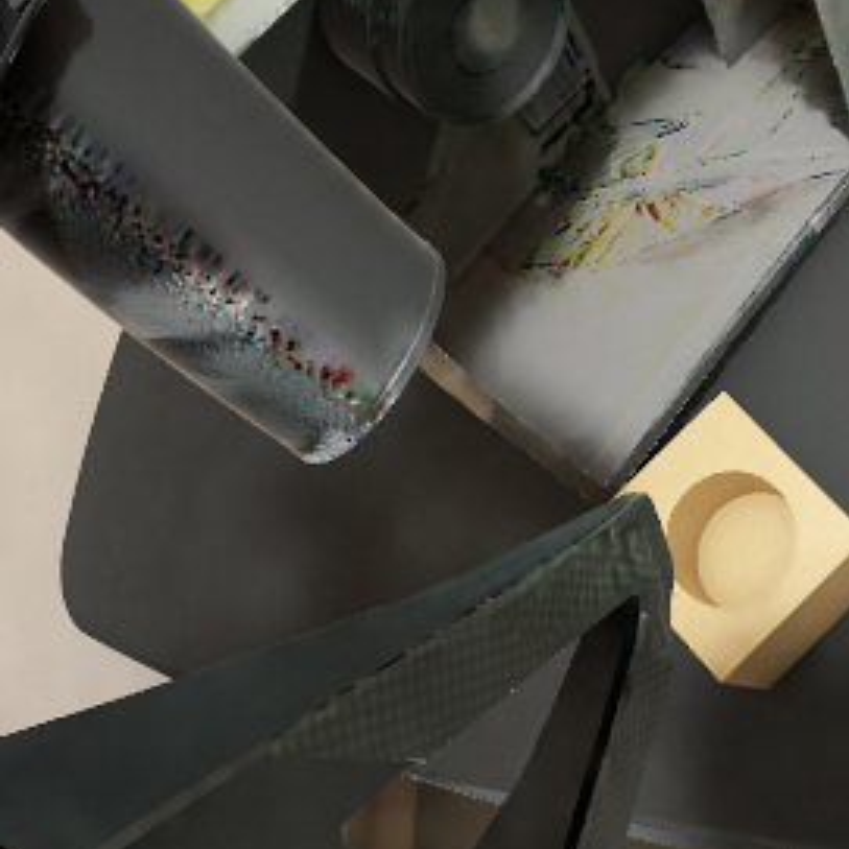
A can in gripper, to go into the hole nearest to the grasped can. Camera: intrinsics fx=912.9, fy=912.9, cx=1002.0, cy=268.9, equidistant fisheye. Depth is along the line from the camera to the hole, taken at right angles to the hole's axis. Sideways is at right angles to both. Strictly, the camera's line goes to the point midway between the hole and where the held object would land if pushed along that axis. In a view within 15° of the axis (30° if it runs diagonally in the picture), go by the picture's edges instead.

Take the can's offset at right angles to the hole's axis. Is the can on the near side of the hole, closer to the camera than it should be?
No

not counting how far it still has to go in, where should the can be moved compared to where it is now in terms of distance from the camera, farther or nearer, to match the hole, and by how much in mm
nearer, 12 mm

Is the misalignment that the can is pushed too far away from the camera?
Yes

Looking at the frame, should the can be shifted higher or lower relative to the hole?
Higher

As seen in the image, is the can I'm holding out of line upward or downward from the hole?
downward

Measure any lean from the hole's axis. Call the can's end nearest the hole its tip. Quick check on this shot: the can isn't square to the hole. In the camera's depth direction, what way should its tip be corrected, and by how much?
Away from the camera, 17°
